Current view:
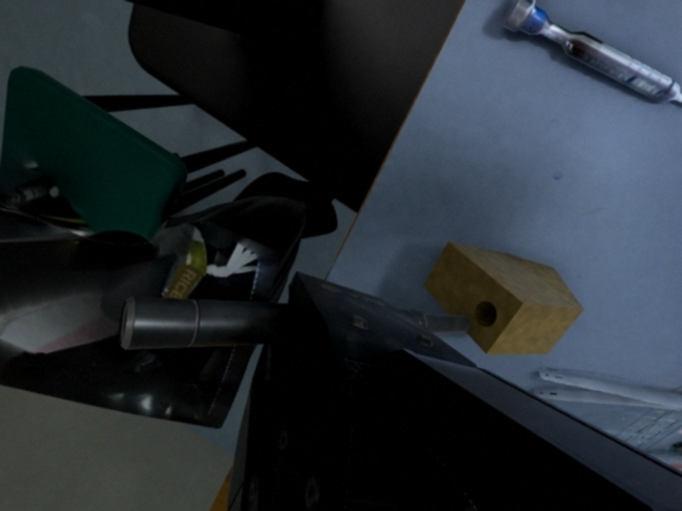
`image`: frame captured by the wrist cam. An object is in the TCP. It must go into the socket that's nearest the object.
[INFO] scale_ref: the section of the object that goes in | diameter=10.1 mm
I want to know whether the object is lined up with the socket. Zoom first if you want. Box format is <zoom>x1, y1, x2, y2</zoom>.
<zoom>380, 270, 500, 390</zoom>
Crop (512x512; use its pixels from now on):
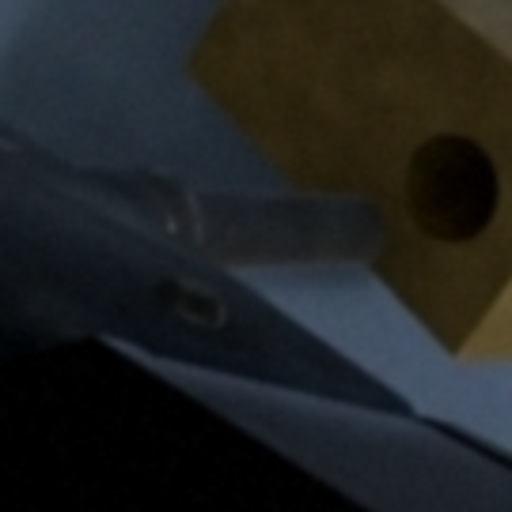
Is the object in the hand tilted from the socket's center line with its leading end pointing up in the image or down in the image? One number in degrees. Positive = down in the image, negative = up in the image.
-1
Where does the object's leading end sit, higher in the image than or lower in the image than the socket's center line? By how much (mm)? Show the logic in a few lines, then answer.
Leading end at [361, 230], socket at [449, 188]
Gap along the axis ≈ 13.8 mm
Pushed straight in, it lands at [456, 234]
Its miss has a component of 46.2 px down in the image
Scale that way ≈ 10.09 px/mm
Offset = 46.2 / 10.09 = 4.6 mm
So: Lower, 4.6 mm
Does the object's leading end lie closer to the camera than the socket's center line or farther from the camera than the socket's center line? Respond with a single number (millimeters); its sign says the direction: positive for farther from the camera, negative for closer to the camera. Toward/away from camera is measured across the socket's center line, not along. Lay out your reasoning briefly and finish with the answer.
Leading end at [361, 230], socket at [449, 188]
Gap along the axis ≈ 13.8 mm
Pushed straight in, it lands at [456, 234]
Its miss has a component of 5.8 px closer to the camera
Scale that way ≈ 8.71 px/mm
Offset = 5.8 / 8.71 = 0.7 mm
So: -0.7
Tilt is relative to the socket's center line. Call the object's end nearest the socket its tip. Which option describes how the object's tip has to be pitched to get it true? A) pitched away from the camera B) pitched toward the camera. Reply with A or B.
B
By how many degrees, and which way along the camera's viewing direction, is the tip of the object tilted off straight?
8° away from the camera
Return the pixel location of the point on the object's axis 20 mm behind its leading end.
[232, 229]
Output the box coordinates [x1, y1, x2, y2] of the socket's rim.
[404, 133, 498, 243]
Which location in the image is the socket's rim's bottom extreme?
[450, 243]
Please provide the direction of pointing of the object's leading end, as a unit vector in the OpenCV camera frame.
[0.78, 0.12, 0.62]
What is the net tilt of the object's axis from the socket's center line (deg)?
8°
